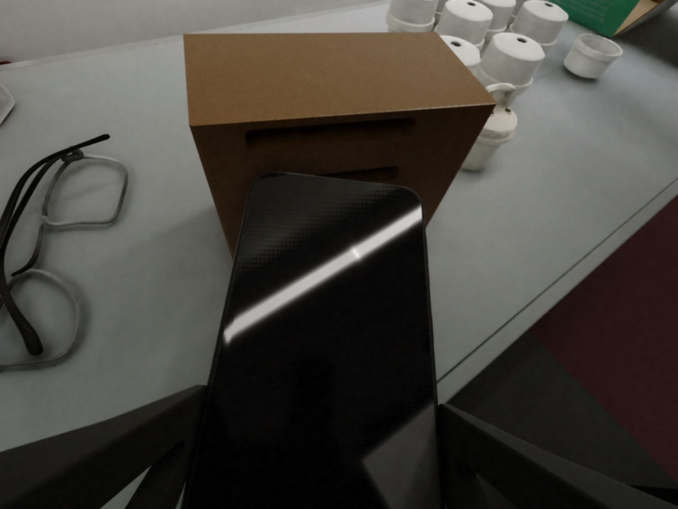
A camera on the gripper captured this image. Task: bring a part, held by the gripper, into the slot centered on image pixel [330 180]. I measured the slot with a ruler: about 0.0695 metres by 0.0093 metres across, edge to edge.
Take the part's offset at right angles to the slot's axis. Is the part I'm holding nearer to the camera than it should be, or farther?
It's nearer than it should be.
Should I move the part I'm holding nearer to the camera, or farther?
I should move it farther.
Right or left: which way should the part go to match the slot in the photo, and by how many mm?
Left, 3.4 mm
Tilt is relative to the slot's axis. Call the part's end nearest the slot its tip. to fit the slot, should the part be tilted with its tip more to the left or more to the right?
left
